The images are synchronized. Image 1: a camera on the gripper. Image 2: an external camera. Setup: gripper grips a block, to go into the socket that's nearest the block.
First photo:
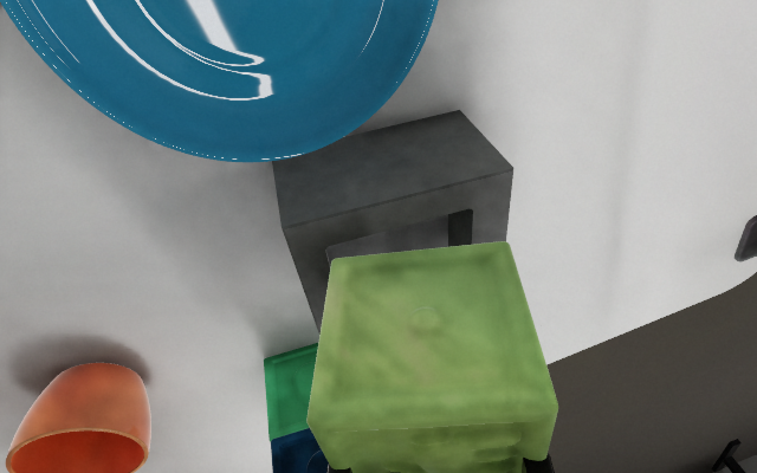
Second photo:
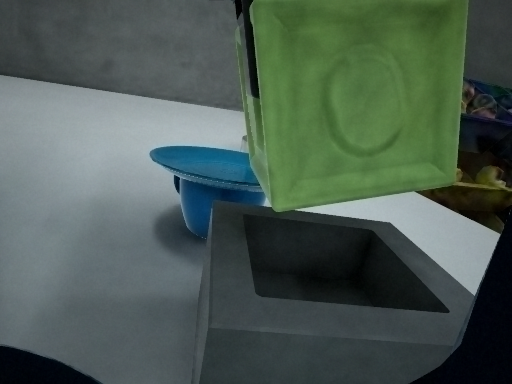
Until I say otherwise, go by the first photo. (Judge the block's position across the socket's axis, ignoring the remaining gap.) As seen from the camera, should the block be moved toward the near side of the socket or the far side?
far

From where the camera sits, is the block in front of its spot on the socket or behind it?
in front

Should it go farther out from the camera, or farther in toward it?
Farther out from the camera, 12 mm.

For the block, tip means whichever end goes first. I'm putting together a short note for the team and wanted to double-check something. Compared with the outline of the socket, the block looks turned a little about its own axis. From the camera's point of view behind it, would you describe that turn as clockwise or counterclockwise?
Counterclockwise

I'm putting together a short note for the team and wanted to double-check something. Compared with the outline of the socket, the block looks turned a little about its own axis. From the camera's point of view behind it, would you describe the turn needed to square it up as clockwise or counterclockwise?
Clockwise

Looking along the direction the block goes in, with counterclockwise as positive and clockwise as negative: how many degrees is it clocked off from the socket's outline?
2°

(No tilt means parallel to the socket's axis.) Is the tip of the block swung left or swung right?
It's swung right.

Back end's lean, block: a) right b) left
b

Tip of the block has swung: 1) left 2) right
2
